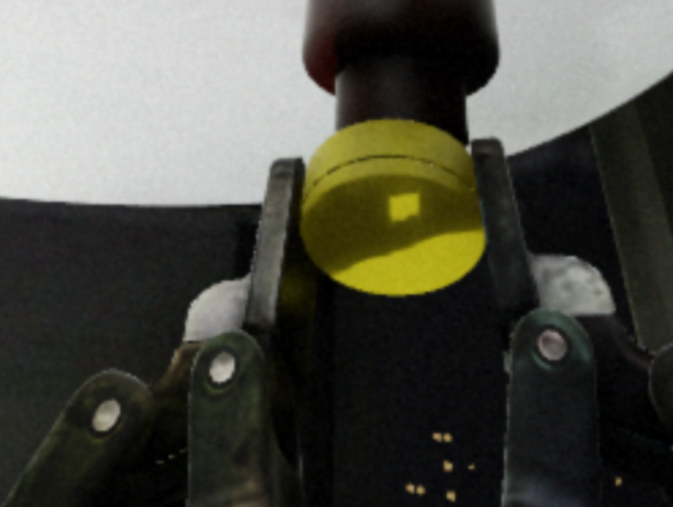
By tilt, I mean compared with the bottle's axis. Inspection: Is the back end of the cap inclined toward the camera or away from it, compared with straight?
The back end is inclined 26° toward the camera.
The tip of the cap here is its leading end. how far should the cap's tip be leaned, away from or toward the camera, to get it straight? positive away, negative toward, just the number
-26°
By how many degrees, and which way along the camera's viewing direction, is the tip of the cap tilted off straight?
26° away from the camera
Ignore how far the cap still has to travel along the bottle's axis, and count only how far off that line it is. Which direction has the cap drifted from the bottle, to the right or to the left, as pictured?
It has drifted to the left.
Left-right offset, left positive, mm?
2.0 mm
